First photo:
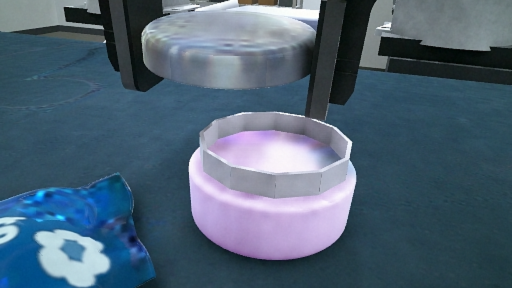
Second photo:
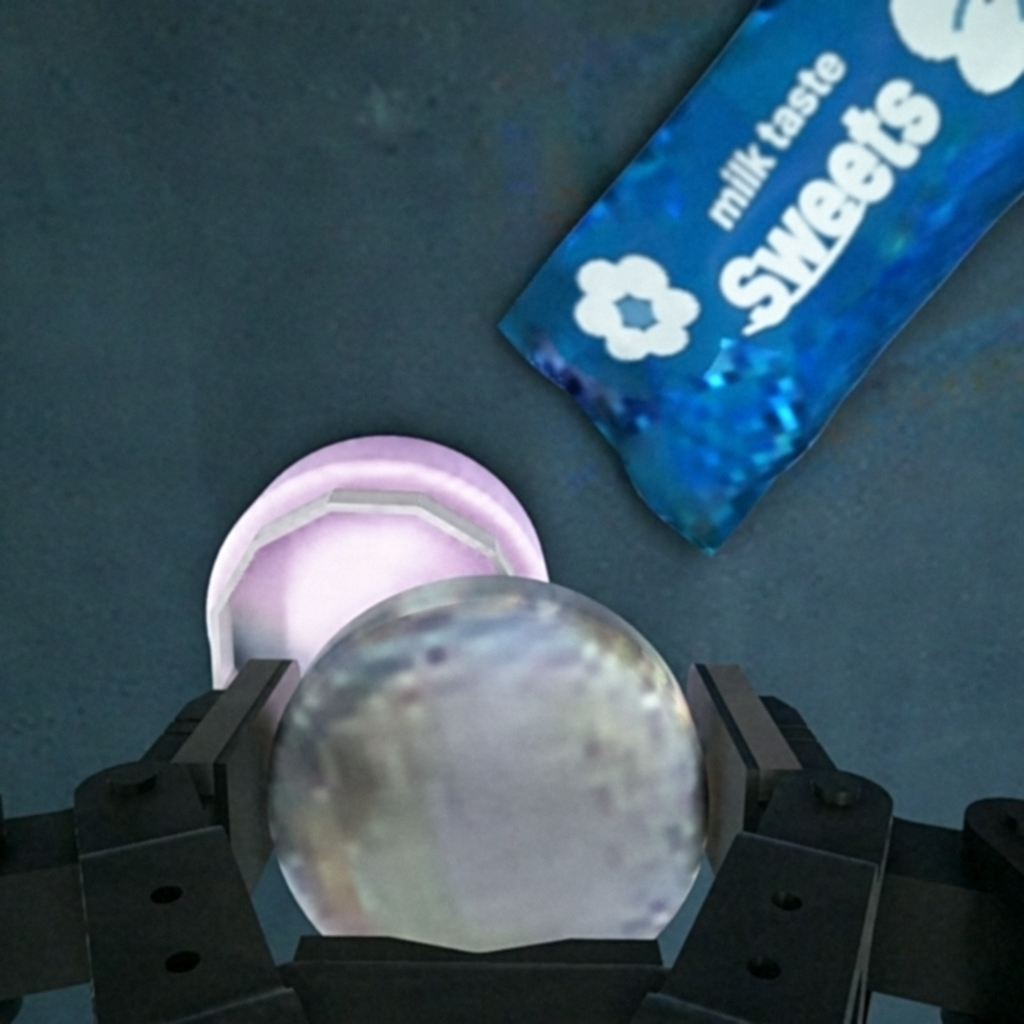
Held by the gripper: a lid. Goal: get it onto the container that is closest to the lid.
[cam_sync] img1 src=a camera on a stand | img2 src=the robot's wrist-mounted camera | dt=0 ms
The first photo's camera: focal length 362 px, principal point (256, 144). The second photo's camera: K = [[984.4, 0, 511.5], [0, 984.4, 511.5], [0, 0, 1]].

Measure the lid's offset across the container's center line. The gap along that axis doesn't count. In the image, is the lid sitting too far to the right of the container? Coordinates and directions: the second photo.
Yes
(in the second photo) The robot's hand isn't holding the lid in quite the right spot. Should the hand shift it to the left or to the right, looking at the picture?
It should shift it to the left.
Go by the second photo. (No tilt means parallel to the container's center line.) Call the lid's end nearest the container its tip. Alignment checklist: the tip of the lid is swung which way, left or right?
right
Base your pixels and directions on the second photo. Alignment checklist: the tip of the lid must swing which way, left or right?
left
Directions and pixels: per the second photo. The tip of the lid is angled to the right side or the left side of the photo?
It is angled to the right side.
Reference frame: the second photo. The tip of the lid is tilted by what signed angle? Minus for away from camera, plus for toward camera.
-5°
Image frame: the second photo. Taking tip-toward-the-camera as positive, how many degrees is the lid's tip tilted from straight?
-5 degrees
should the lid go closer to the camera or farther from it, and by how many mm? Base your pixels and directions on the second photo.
closer to the camera, 3.8 mm
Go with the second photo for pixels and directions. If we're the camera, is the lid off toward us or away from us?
away from us
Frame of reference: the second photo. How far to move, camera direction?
3.8 mm toward the camera.
